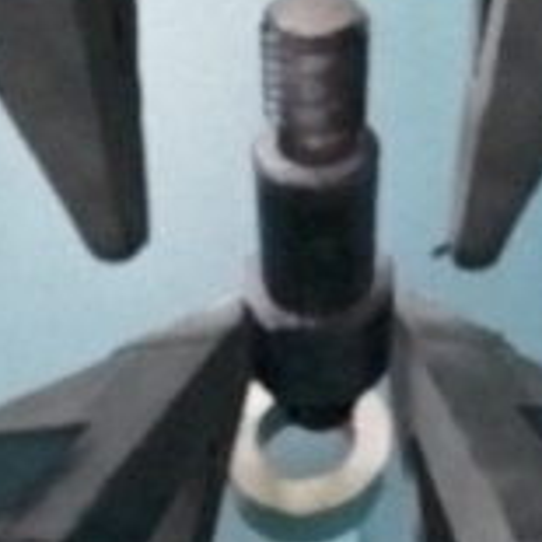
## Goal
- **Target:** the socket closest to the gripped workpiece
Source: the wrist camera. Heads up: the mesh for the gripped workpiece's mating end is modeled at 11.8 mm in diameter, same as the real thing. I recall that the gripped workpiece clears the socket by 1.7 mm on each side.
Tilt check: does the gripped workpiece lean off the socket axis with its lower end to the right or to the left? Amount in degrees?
0 degrees

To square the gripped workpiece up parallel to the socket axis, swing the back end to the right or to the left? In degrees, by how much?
0 degrees

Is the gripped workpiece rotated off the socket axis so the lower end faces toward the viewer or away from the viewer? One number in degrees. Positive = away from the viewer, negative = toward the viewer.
-4

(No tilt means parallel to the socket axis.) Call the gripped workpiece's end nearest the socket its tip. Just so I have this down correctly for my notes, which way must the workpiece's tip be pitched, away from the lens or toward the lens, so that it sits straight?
Away

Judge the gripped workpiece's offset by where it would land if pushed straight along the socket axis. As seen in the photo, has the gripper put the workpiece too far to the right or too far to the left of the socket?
It has put it too far to the right.

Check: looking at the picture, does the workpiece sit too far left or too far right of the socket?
Too far right

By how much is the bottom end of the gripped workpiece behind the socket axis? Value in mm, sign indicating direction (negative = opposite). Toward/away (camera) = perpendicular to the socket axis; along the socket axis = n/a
0.1

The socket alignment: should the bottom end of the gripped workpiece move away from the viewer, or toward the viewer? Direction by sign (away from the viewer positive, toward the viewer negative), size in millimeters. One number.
-0.1

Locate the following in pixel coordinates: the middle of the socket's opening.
[306, 432]

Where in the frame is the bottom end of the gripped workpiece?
[318, 402]

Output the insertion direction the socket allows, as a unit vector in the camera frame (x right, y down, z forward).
[-0.07, 0.78, 0.62]

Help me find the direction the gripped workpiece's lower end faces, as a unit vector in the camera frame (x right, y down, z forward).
[-0.06, 0.82, 0.57]

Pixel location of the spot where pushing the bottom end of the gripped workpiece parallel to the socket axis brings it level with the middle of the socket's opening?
[319, 430]
